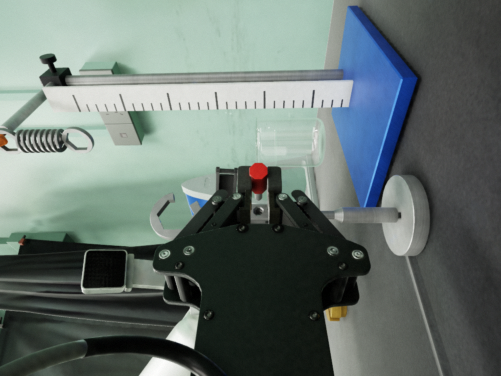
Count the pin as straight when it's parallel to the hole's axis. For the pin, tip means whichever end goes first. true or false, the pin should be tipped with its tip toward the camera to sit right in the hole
true
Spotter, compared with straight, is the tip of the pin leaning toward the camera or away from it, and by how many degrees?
Away from the camera, 6°
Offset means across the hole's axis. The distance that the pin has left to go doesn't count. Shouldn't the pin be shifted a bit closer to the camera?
Yes
